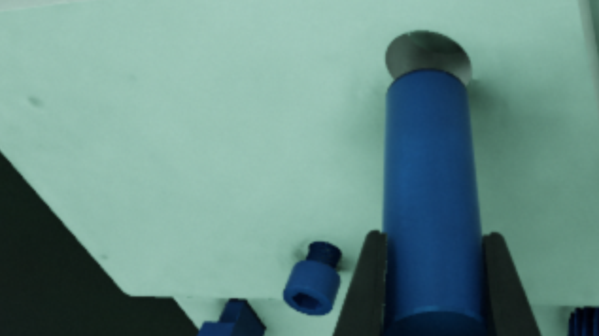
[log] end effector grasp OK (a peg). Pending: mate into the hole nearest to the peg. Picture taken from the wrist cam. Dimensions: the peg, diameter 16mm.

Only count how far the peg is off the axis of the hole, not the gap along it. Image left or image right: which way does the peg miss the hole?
Image right
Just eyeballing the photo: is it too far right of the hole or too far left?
It's too far right.
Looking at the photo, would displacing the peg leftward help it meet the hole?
Yes
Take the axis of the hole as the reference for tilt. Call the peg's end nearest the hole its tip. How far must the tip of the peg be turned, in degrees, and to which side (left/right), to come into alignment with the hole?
12.2 degrees, right
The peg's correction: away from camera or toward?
Toward the camera.
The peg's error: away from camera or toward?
Away from the camera.
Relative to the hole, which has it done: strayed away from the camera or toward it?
away
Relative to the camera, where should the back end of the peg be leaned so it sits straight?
Away from the camera
